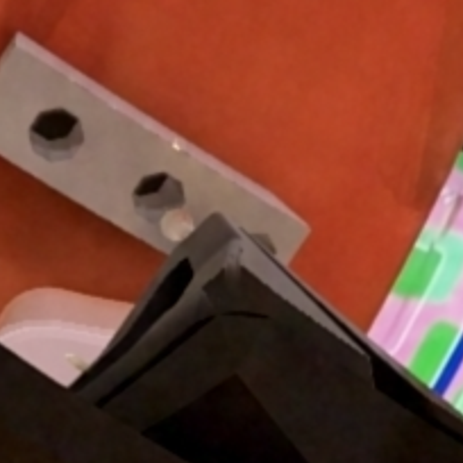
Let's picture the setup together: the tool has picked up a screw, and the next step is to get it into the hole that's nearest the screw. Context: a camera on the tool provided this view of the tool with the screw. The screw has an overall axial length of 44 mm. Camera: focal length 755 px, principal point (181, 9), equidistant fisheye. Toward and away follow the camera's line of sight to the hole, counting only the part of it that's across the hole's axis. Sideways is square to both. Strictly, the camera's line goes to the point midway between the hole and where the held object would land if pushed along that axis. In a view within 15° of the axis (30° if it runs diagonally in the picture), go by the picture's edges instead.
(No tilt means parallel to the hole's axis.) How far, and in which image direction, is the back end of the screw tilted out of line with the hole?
5° to the right

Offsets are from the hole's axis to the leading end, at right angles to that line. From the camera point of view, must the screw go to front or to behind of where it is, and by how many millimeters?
To front, 2.6 mm

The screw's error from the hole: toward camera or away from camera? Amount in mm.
Away from camera, 2.6 mm.

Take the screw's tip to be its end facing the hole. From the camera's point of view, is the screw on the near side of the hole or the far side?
The far side.

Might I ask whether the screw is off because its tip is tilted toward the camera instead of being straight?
No

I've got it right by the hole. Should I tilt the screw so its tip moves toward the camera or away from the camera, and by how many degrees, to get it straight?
Tip toward the camera, 6°
